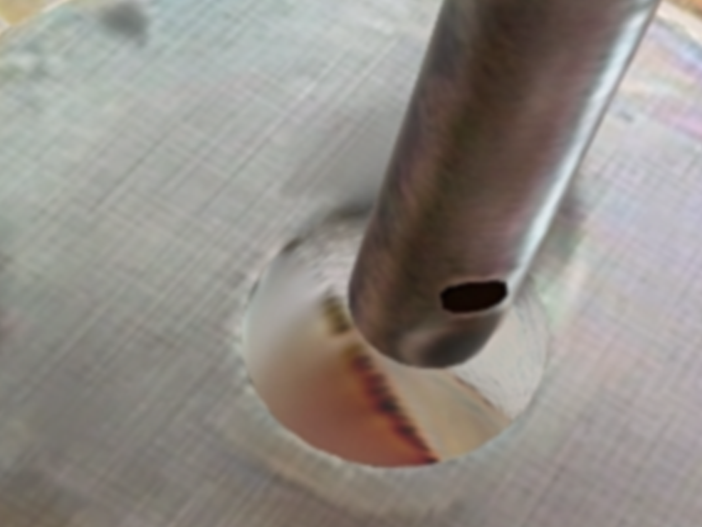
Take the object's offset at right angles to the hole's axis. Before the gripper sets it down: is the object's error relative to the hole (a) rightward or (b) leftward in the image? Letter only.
a

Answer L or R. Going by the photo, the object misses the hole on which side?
R

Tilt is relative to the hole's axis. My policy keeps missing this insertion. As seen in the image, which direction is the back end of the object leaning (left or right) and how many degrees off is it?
Right, 7 degrees

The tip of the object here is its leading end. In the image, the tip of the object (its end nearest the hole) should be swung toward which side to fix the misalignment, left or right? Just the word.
right
